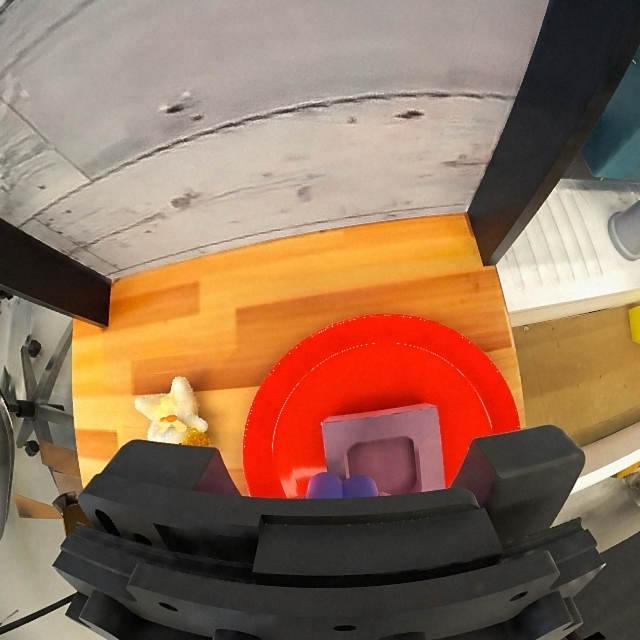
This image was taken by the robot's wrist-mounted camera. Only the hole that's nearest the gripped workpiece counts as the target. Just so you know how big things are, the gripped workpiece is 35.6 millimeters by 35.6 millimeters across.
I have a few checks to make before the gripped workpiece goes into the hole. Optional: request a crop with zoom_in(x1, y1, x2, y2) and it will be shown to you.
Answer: zoom_in(210, 360, 470, 620)
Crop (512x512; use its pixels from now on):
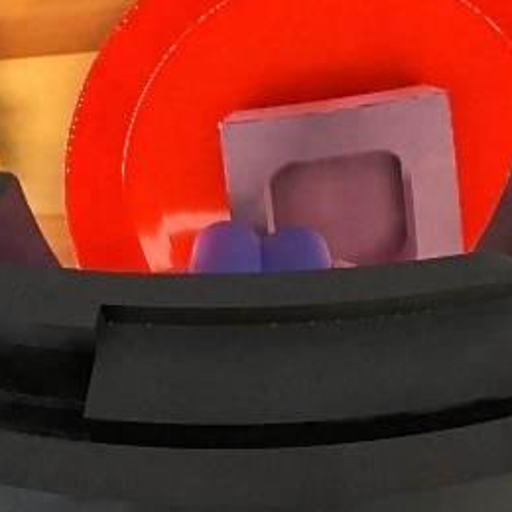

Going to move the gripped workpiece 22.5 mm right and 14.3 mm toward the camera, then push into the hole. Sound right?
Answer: Not yet. Tilt the gripped workpiece's rear end 6° left and 6° toward the camera, pivoting on its leading end. Roll it 13° counterclockwise, as seen from its rear end. Then make that move, and slide it straight in.

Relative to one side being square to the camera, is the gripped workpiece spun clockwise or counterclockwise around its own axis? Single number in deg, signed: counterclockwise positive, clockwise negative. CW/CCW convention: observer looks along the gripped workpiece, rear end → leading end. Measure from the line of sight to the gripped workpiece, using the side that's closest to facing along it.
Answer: -8
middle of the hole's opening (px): [342, 225]
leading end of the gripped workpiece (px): [257, 280]
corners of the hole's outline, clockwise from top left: [260, 164], [407, 144], [420, 280], [276, 299]
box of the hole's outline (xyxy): [260, 144, 420, 299]
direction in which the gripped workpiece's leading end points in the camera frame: [0.05, 0.11, 0.99]
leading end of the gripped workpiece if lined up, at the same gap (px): [343, 234]
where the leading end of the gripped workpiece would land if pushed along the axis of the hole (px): [260, 269]
